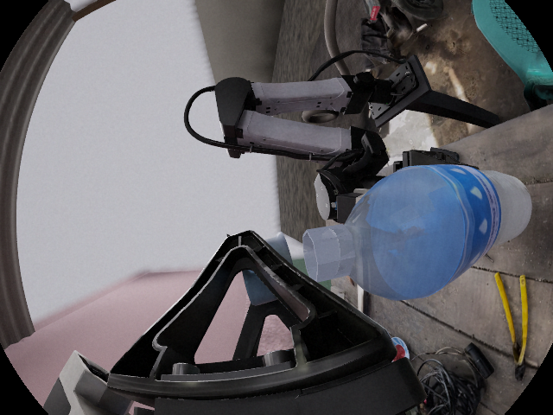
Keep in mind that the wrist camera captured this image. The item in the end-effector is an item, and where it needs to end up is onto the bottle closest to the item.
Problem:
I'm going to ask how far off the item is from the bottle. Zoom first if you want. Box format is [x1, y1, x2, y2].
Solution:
[230, 220, 340, 330]
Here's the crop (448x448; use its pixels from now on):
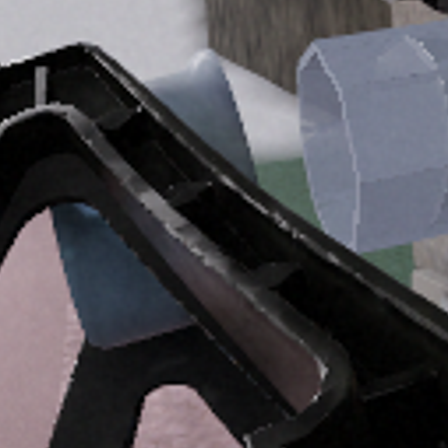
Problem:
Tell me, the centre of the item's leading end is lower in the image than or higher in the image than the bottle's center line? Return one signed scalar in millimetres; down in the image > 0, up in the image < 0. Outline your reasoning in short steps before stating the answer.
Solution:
Leading end at (238, 181), bottle at (324, 151)
Gap along the axis ≈ 11.4 mm
Pushed straight on, it lands at (330, 167)
Its miss has a component of 17.2 px down in the image
Scale that way ≈ 8.0 px/mm
Offset = 17.2 / 8.0 = 2.2 mm
Final answer: 2.2
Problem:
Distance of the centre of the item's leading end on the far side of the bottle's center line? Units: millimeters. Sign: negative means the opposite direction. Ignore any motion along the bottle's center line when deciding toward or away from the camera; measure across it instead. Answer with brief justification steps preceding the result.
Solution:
Leading end at (238, 181), bottle at (324, 151)
Gap along the axis ≈ 11.4 mm
Pushed straight on, it lands at (330, 167)
Its miss has a component of 4.1 px toward the camera
Scale that way ≈ 1.87 px/mm
Offset = 4.1 / 1.87 = 2.2 mm
Final answer: -2.2
